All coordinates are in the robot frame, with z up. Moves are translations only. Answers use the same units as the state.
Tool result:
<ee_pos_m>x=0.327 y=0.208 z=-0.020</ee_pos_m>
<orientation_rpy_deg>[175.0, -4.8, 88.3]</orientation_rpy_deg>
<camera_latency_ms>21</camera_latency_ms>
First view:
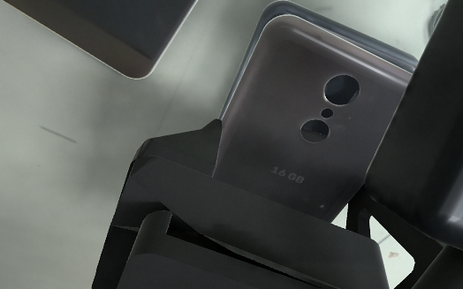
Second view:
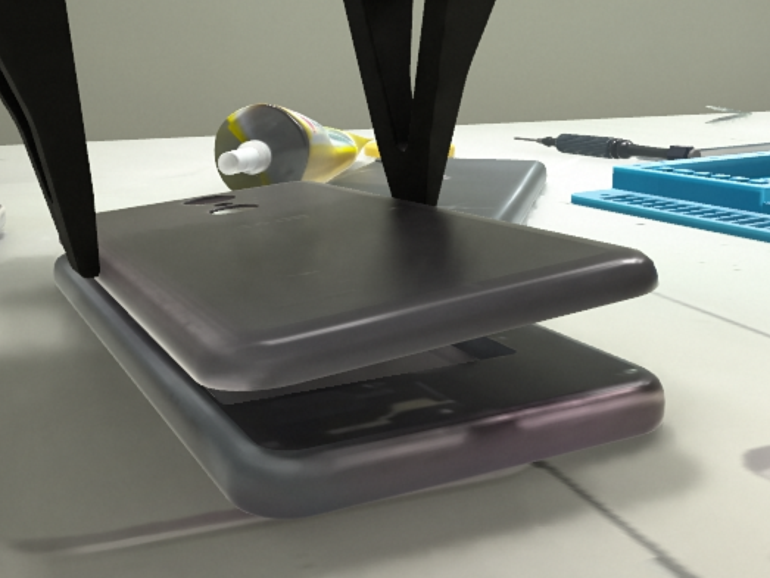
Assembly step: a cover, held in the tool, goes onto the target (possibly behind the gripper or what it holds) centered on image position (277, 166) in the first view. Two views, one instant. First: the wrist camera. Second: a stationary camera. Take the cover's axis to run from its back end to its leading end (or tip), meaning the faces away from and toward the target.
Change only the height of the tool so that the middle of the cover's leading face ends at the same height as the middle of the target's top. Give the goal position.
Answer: x=0.327 y=0.208 z=-0.029

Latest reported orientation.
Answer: [175.0, -4.8, 88.3]
